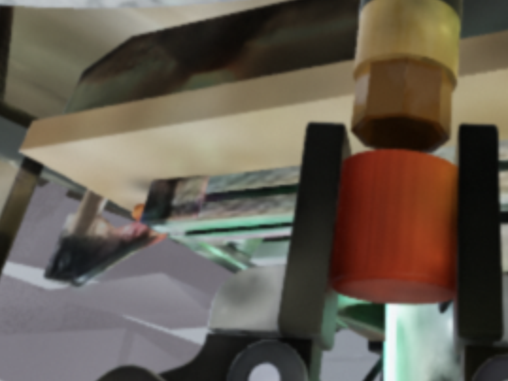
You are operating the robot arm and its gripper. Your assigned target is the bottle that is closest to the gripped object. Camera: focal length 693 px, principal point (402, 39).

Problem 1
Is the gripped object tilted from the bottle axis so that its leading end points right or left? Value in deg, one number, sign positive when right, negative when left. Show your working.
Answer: Leading end at (402, 173)
20 mm back along its center line: (394, 283)
If it were straight, that would be at (393, 283)
The difference has a component of 0.6 px right
At about 5.85 px/mm, that's 0.6 / 5.85 = 0.1 mm
Its back end leans asin(0.1 / 20) = 0° that way
Final answer: 0
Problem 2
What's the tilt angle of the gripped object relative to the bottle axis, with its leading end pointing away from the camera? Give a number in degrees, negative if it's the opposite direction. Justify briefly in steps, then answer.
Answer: If it were straight, the gripped object would be seen about 68° from end-on
It's seen about 69° from end-on
Its back end leans 69 - 68 = 1° away from the camera, so its leading end points toward the camera
Final answer: -1
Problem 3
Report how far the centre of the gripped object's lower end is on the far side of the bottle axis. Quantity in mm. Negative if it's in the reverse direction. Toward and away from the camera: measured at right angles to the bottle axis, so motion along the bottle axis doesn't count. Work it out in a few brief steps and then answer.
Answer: Leading end at (402, 173), bottle at (400, 135)
Gap along the axis ≈ 6.7 mm
Pushed straight on, it lands at (404, 140)
Its miss has a component of 4.8 px away from the camera
Scale that way ≈ 2.24 px/mm
Offset = 4.8 / 2.24 = 2.1 mm
Final answer: 2.1
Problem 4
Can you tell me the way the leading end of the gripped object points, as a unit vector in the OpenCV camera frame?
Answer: [0.07, -0.85, 0.53]
